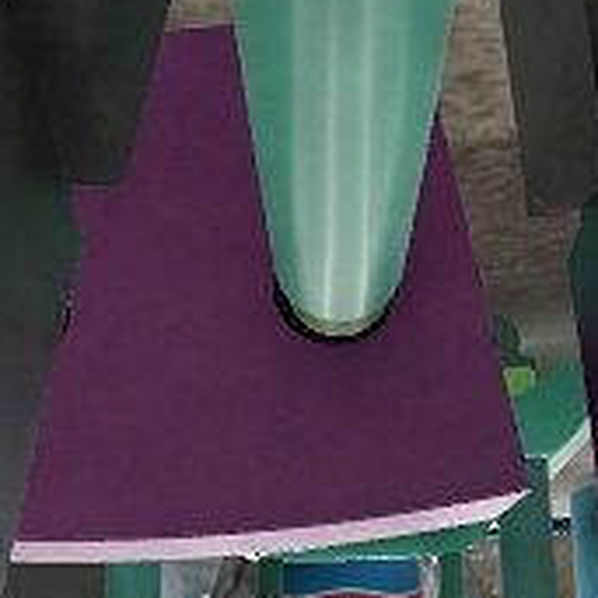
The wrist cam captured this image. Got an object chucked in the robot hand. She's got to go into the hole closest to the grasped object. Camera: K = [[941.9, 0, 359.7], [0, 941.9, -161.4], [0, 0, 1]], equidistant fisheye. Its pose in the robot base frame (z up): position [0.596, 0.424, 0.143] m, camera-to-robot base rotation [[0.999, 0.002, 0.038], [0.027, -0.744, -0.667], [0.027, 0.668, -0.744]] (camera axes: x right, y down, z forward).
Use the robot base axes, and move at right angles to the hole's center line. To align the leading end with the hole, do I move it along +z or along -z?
-z
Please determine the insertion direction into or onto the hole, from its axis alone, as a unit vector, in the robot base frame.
[0.00, -1.00, 0.00]
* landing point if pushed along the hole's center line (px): (338, 294)
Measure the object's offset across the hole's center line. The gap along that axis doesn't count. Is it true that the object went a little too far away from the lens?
No
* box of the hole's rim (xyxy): [271, 231, 398, 344]
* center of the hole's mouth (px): (334, 286)
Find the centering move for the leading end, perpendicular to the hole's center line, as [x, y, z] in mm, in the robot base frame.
[-0.7, 0.0, -1.7]
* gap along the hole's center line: 2 mm
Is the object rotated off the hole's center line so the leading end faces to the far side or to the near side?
far side
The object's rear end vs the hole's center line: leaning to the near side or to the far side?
near side
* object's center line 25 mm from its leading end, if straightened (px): (339, 241)
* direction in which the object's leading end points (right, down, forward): [-0.02, 0.70, 0.71]
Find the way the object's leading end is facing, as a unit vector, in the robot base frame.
[0.00, -1.00, -0.06]
